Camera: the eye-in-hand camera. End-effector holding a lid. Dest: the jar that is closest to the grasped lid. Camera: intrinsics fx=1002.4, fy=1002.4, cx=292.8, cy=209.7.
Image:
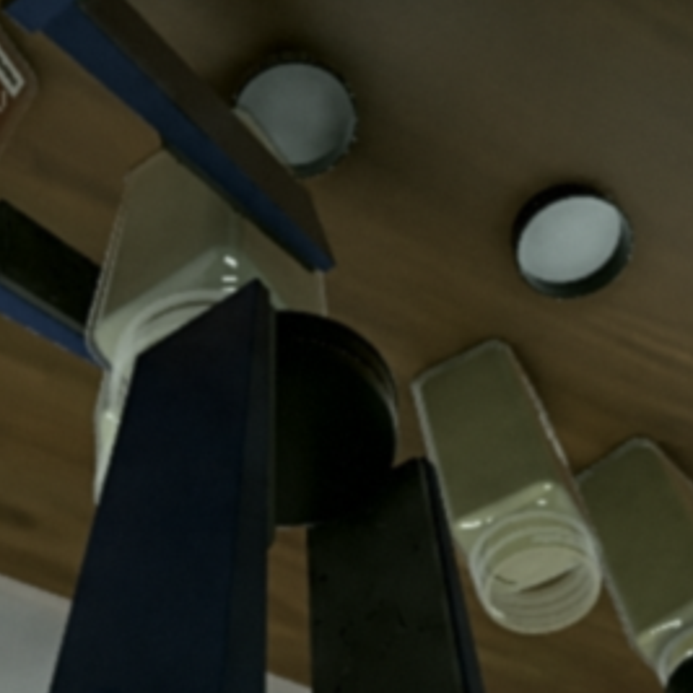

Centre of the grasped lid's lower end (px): (283, 400)
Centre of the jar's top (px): (206, 412)
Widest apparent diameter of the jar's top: 189 px
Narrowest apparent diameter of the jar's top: 153 px
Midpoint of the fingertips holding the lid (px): (291, 417)
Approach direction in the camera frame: [-0.03, -0.43, 0.90]
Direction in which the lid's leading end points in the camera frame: [0.02, -0.51, 0.86]
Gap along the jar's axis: 5.0 mm
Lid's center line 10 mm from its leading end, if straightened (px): (284, 435)
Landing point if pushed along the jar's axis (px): (282, 384)
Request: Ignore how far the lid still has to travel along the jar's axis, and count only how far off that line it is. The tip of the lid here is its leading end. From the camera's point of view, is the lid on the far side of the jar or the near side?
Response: The near side
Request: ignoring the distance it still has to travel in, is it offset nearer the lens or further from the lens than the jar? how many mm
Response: nearer the lens, 6.7 mm
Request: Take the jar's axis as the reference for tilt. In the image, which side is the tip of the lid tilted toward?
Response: Right
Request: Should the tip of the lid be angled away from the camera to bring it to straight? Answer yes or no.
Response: yes
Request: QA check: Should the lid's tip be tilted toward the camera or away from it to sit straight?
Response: The tip should be tilted 5° away from the camera.
